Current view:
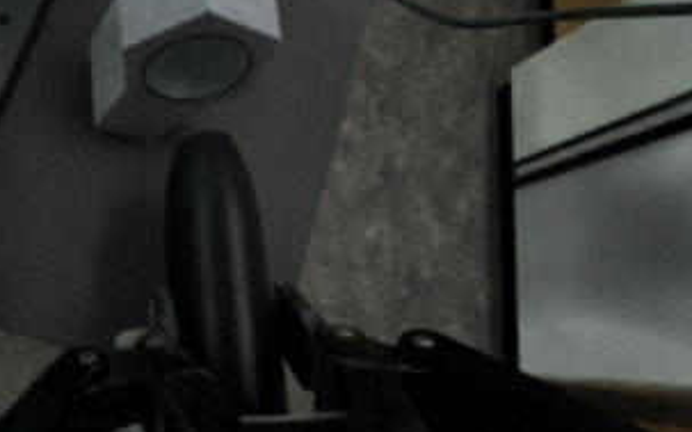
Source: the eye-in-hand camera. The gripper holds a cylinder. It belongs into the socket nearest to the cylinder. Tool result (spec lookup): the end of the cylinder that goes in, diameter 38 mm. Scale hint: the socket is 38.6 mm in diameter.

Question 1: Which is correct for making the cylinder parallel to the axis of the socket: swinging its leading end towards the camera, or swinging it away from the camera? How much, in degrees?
6° towards
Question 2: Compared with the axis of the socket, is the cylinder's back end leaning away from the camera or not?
no
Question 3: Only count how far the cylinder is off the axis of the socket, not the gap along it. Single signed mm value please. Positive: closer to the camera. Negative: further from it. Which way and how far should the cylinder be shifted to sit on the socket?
15.2
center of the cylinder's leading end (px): (203, 145)
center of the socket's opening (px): (196, 71)
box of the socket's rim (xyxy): [146, 37, 247, 98]
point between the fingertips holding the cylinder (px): (218, 309)
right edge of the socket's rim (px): (247, 62)
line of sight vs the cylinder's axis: 60°
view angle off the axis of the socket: 58°
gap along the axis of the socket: 0.0234 m
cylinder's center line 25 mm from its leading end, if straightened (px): (210, 203)
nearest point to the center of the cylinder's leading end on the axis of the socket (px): (202, 128)
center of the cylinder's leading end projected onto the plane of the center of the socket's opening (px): (198, 92)
